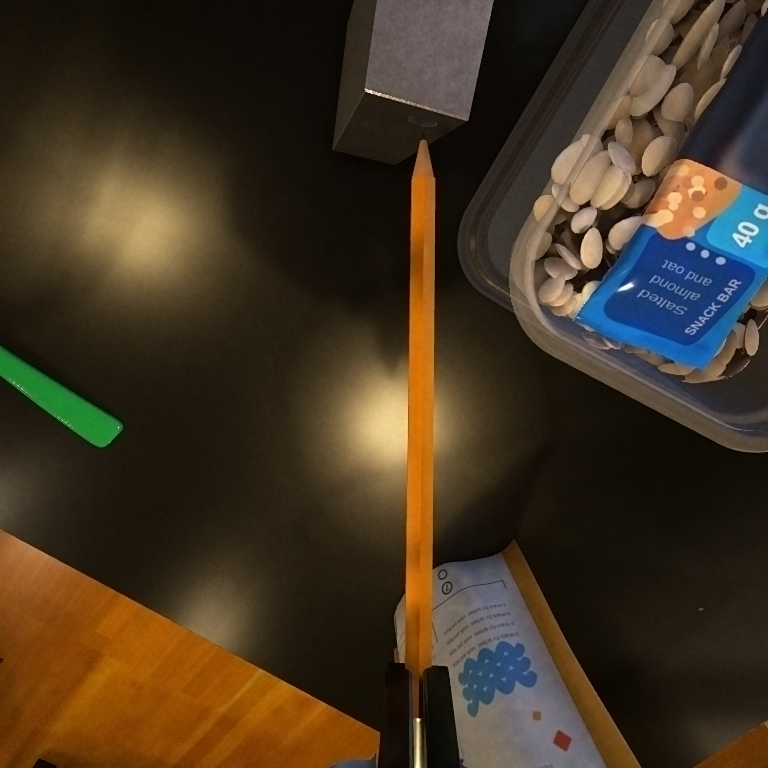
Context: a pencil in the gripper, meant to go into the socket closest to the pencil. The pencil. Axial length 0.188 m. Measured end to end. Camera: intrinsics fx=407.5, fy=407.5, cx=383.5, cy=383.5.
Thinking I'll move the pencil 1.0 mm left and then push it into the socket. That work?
Not yet. Tilt the pencil's tail end 9.0 degrees left and 24.3 degrees away from the camera, pivoting on its leading end. Then make that move, and push it straight in.
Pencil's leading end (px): (423, 132)
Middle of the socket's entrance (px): (422, 121)
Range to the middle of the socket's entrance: 14.8 cm
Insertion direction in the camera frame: [0.18, -0.93, -0.31]
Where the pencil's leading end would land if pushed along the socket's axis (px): (425, 122)
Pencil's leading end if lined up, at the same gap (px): (420, 131)
